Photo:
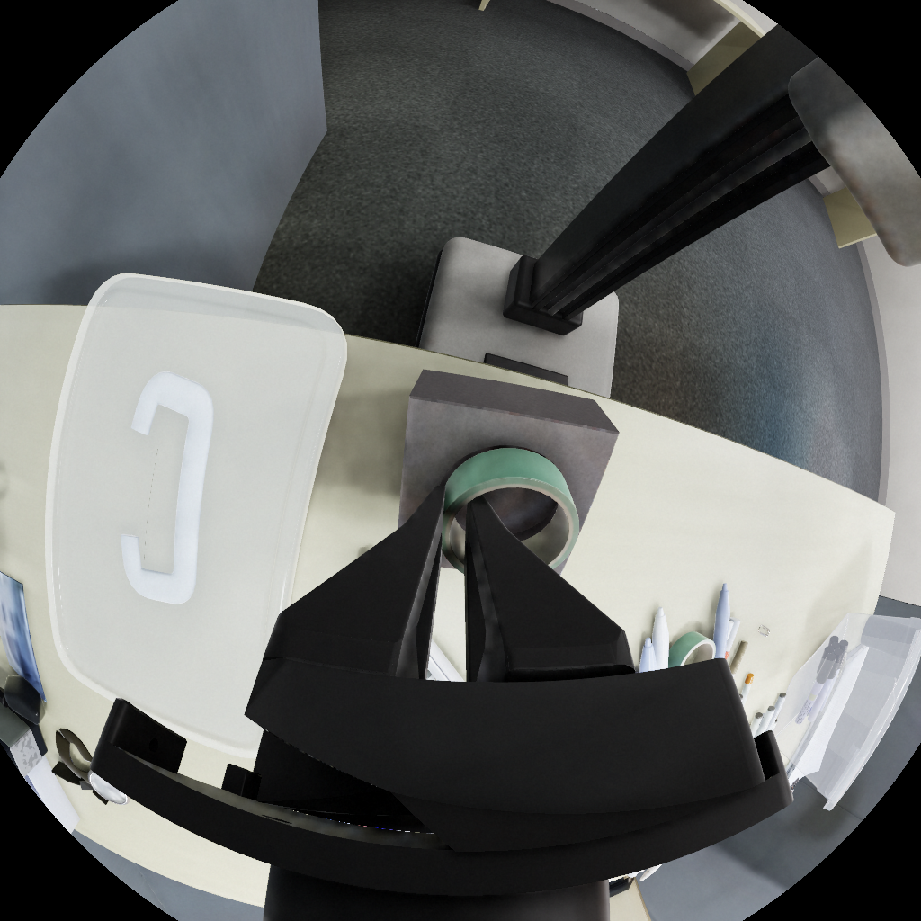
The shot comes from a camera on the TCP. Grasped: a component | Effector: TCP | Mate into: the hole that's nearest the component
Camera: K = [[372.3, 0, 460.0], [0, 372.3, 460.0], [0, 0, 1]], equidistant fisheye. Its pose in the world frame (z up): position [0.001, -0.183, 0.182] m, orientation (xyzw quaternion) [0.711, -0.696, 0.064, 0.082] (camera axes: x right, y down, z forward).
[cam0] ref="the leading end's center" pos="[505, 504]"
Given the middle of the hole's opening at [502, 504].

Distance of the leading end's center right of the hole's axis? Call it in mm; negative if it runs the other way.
0.9

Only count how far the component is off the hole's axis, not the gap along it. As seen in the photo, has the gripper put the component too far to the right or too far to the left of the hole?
It has put it too far to the right.

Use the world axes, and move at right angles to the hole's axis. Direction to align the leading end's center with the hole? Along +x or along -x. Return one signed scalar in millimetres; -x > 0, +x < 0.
2.2

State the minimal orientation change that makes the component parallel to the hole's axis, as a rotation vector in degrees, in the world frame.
[-1, 0, -1]

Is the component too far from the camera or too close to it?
Too close to the camera, by 2.4 mm.

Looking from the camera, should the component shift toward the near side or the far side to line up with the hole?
Far side

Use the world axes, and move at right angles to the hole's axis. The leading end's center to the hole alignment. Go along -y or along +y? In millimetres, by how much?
0.2 mm +y

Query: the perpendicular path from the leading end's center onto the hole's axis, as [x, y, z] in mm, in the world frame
[-2.2, 0.2, -1.3]
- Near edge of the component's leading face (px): [500, 447]
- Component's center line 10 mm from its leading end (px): [507, 522]
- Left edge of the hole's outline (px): [437, 510]
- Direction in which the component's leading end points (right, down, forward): [0.02, -0.50, 0.87]
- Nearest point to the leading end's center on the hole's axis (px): [503, 509]
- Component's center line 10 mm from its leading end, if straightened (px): [507, 522]
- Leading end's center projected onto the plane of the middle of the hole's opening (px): [505, 498]
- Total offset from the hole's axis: 2.6 mm
